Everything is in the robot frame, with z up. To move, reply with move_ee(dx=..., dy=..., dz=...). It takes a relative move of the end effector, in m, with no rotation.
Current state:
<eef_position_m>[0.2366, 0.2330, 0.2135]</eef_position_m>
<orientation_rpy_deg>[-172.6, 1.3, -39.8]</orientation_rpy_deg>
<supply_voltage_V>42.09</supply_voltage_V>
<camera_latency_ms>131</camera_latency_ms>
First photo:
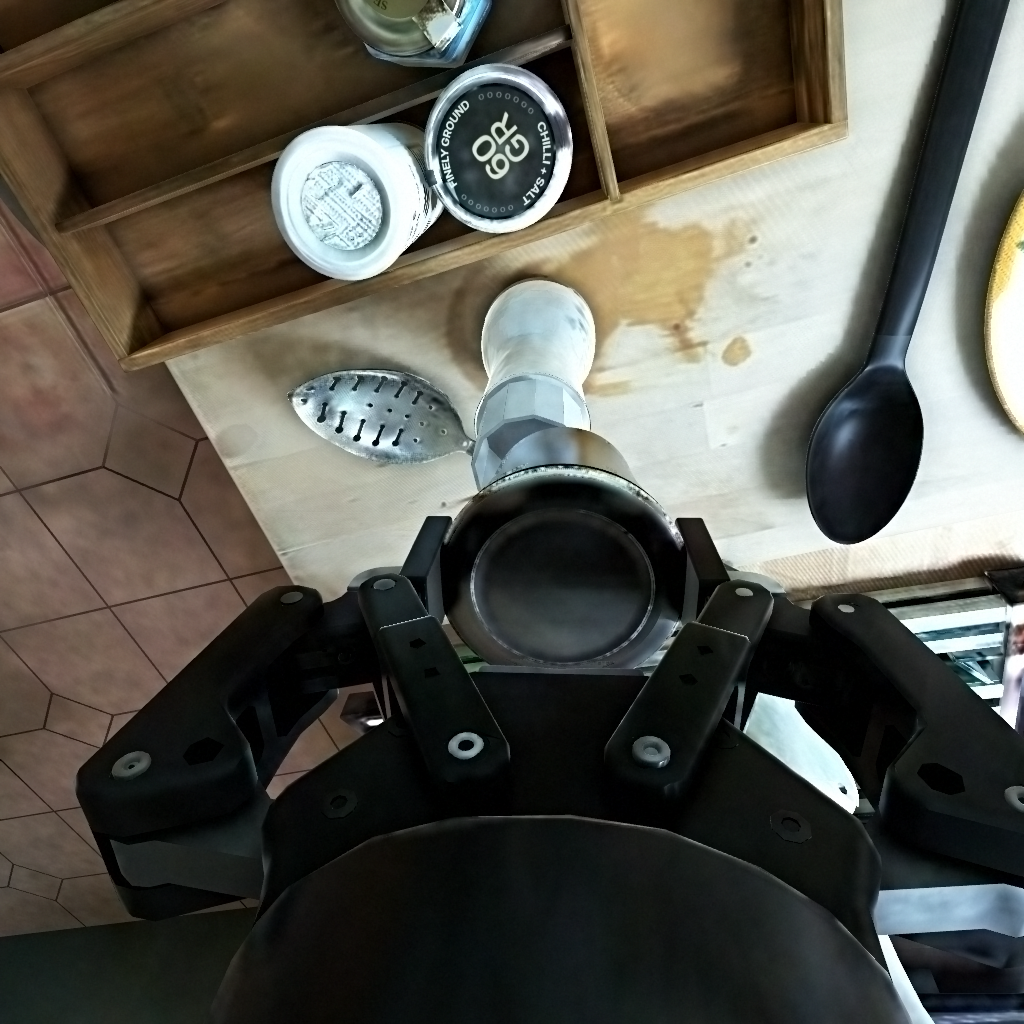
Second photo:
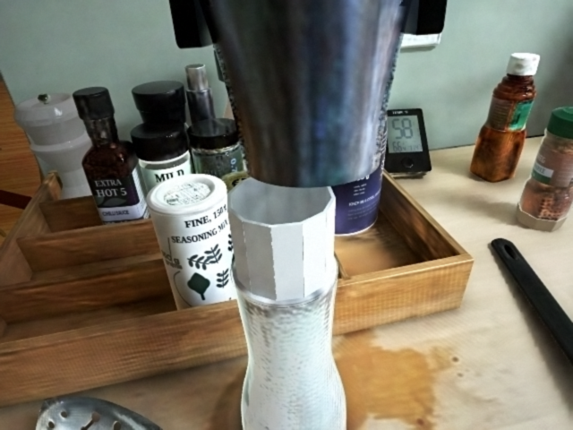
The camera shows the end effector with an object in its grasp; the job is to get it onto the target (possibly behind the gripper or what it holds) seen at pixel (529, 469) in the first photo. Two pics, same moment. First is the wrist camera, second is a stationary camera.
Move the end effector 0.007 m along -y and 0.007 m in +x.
move_ee(dx=0.0070, dy=-0.0070, dz=0.0000)
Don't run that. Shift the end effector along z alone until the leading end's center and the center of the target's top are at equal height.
move_ee(dx=0.0000, dy=0.0000, dz=-0.0149)
